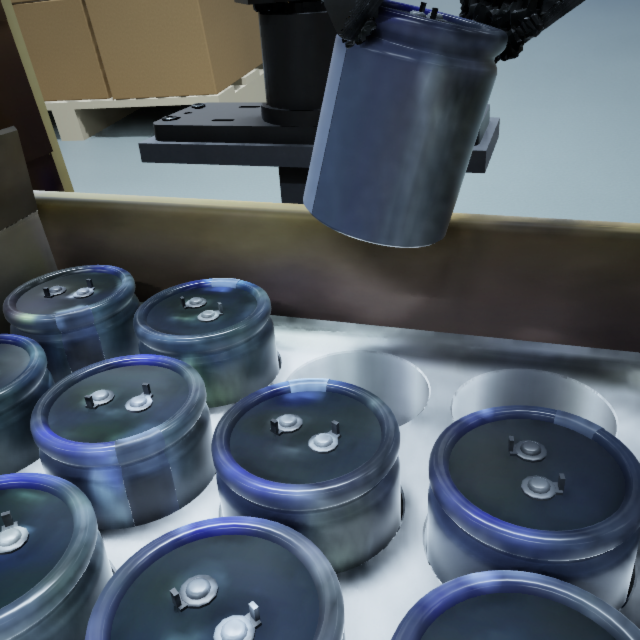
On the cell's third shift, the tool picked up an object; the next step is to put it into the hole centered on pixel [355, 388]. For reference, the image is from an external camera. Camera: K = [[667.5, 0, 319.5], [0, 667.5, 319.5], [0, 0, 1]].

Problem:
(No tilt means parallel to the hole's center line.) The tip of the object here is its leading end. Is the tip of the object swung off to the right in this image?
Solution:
No.
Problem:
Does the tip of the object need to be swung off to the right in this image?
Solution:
Yes.
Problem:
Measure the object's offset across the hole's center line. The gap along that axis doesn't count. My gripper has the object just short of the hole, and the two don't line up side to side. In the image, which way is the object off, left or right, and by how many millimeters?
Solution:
Right, 6.3 mm
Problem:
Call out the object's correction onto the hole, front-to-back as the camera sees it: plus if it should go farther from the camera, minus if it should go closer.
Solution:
-16.8 mm
